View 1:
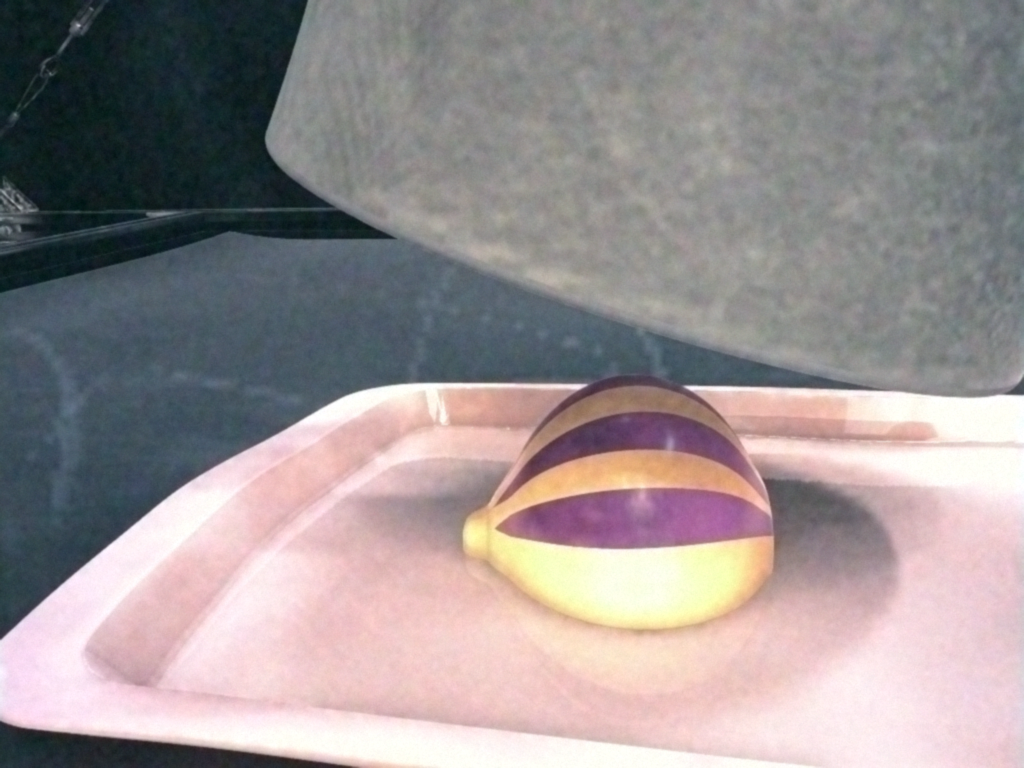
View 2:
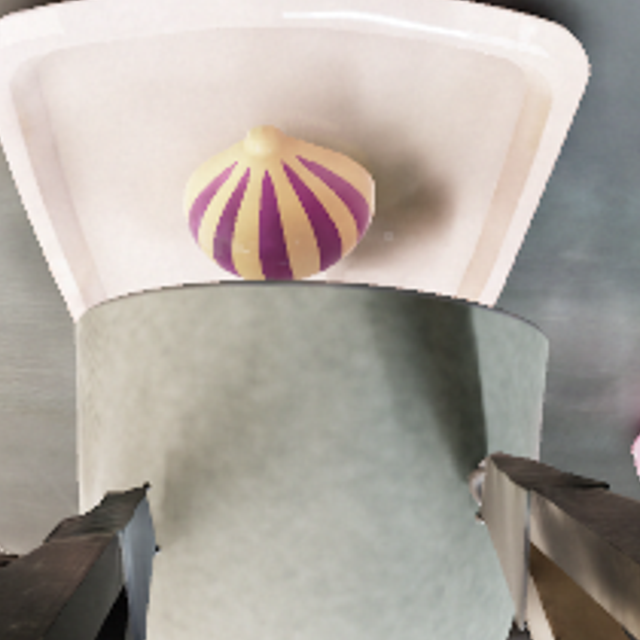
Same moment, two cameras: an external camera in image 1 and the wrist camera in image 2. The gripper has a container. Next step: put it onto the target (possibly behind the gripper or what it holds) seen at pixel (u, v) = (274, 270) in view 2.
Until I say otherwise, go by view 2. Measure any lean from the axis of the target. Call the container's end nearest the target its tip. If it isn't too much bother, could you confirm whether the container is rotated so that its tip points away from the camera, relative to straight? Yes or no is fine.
No

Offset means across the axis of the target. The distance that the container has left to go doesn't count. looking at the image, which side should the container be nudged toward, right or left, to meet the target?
left

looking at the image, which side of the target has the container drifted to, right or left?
right
